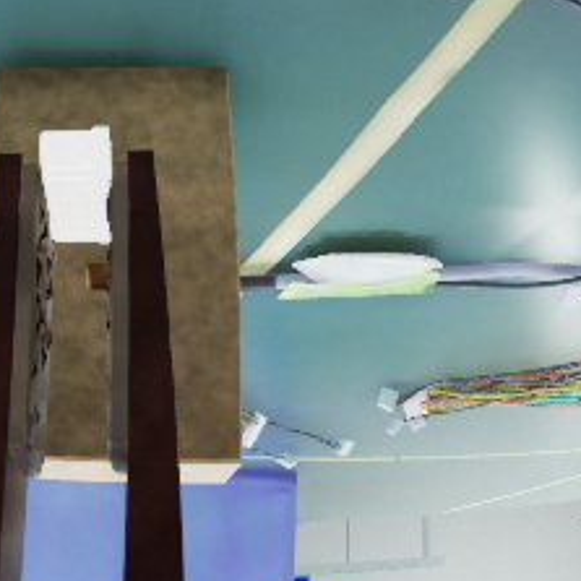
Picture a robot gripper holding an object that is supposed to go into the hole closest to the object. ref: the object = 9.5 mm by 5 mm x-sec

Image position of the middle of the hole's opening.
(112, 276)
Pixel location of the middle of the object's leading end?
(82, 231)
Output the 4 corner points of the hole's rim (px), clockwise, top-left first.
(87, 263), (138, 263), (138, 290), (86, 289)
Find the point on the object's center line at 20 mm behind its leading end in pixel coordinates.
(74, 142)
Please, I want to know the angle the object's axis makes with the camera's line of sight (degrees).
37°
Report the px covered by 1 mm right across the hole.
5.0
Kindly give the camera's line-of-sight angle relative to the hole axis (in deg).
21°
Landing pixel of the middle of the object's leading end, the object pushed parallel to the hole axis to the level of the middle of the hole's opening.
(91, 316)
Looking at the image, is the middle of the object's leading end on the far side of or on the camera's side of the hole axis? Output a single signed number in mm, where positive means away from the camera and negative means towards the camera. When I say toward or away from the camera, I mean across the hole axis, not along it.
-8.1
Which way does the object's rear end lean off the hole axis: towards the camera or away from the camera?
away
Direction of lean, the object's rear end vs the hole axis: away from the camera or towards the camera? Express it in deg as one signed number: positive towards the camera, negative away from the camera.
-12
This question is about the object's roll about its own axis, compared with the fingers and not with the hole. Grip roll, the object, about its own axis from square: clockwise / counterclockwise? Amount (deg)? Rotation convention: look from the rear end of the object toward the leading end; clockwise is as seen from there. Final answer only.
counterclockwise, 1°
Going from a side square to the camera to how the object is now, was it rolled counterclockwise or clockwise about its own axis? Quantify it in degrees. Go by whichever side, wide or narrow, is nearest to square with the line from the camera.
clockwise, 4°
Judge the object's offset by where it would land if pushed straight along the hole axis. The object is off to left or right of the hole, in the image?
Left
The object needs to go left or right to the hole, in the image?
Right
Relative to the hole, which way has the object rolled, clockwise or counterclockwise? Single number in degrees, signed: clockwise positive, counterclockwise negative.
-2
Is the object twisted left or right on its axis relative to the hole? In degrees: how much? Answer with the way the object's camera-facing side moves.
right, 2°
